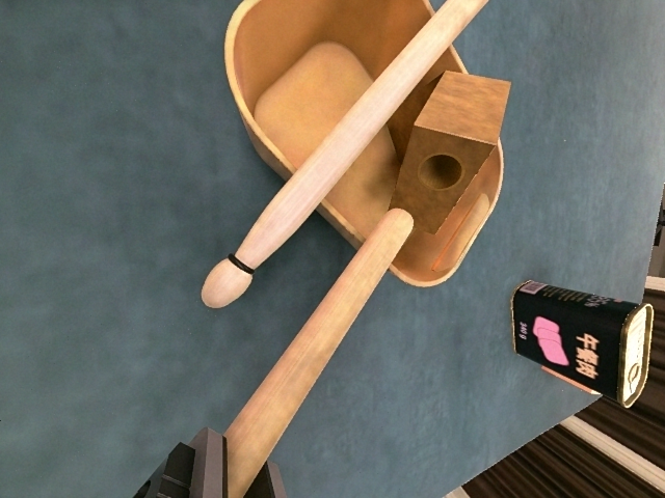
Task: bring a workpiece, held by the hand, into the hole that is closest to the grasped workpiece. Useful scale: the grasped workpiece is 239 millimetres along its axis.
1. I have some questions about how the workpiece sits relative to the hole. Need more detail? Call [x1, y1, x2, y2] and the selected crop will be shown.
[330, 80, 550, 300]
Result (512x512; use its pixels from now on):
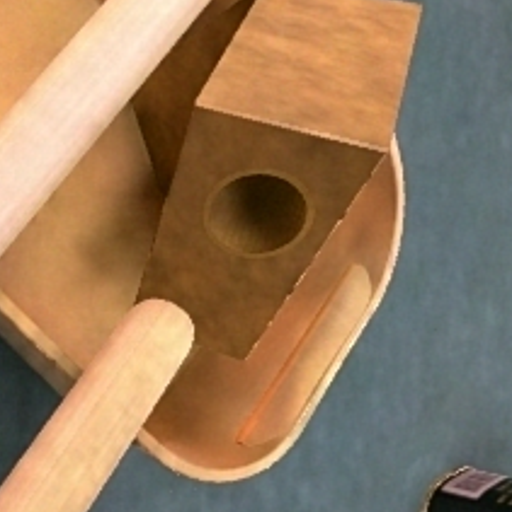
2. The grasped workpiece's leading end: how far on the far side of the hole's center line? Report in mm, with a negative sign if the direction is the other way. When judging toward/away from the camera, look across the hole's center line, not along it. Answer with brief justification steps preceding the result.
Leading end at [166, 319], hole at [255, 216]
Gap along the axis ≈ 13.0 mm
Pushed straight in, it lands at [184, 281]
Its miss has a component of 82.8 px away from the camera
Scale that way ≈ 3.88 px/mm
Offset = 82.8 / 3.88 = 21.3 mm
Answer: 21.3
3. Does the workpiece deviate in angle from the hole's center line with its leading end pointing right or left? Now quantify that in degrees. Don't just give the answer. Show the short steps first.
Leading end at [166, 319]
30 mm back along its center line: [99, 417]
If it were straight, that would be at [116, 426]
The difference has a component of 19.0 px left
At about 5.2 px/mm, that's 19.0 / 5.2 = 3.7 mm
Its rear end leans asin(3.7 / 30) = 7° that way, so its leading end points right
Answer: Right, 7°
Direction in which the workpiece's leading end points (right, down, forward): [0.57, -0.70, 0.42]
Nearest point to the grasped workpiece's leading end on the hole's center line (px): [237, 259]
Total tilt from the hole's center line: 7°
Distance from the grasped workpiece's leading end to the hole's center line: 22.8 mm
